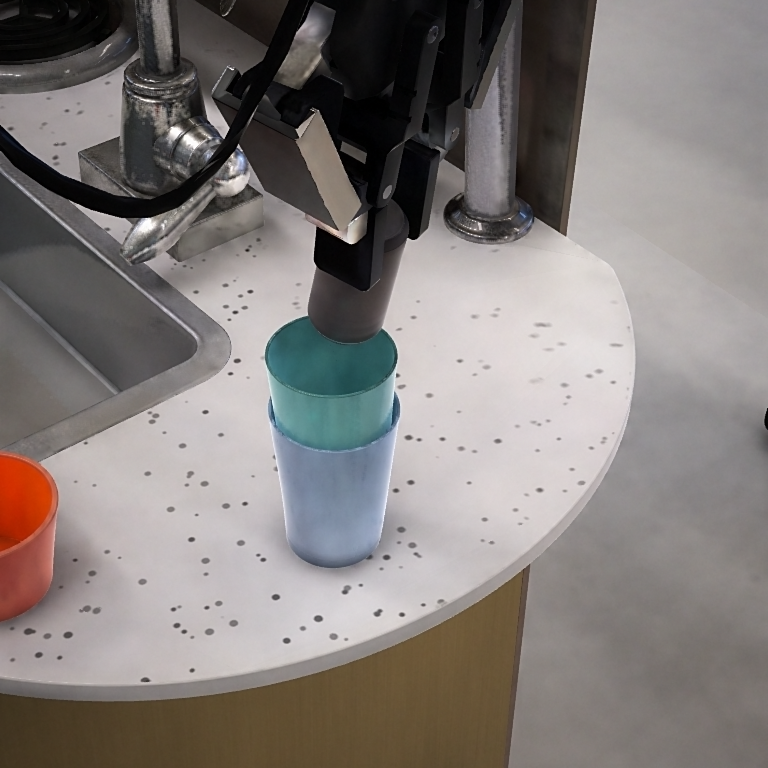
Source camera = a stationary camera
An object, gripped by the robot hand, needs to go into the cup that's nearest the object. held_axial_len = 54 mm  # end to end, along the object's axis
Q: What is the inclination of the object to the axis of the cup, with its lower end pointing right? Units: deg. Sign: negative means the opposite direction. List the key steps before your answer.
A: Lower end at (344, 319)
10 mm back along its center line: (348, 301)
If it were straight, that would be at (344, 297)
The difference has a component of 4.5 px right
At about 2.83 px/mm, that's 4.5 / 2.83 = 1.6 mm
Its upper end leans asin(1.6 / 10) = 9° that way, so its lower end points left
Final answer: -9

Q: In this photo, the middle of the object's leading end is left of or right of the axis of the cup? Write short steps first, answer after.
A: Lower end at (344, 319), cup at (331, 354)
Gap along the axis ≈ 9.5 mm
Pushed straight in, it lands at (344, 340)
Its miss has a component of 12.9 px right
Scale that way ≈ 2.78 px/mm
Offset = 12.9 / 2.78 = 4.6 mm
Final answer: right

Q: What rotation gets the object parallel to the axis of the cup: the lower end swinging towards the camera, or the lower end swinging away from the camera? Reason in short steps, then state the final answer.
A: Lower end at (344, 319)
10 mm back along its center line: (348, 301)
If it were straight, that would be at (344, 297)
The difference has a component of 3.4 px towards the camera
At about 1.7 px/mm, that's 3.4 / 1.7 = 2.0 mm
Its upper end leans asin(2.0 / 10) = 12° that way, so its lower end points away from the camera
Final answer: towards

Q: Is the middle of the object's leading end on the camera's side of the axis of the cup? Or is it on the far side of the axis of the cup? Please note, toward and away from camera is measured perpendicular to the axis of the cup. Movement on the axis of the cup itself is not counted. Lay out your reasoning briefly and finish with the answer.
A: Lower end at (344, 319), cup at (331, 354)
Gap along the axis ≈ 9.5 mm
Pushed straight in, it lands at (344, 340)
Its miss has a component of 13.6 px away from the camera
Scale that way ≈ 1.73 px/mm
Offset = 13.6 / 1.73 = 7.9 mm
Final answer: far side

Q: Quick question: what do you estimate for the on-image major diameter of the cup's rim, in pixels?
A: 126 px

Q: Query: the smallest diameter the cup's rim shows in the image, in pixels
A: 79 px

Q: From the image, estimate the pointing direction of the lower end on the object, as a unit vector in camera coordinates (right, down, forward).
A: [-0.18, 0.62, 0.77]

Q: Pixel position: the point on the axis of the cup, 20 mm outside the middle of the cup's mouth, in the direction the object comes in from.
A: (331, 309)

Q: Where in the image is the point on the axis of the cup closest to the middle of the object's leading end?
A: (331, 333)
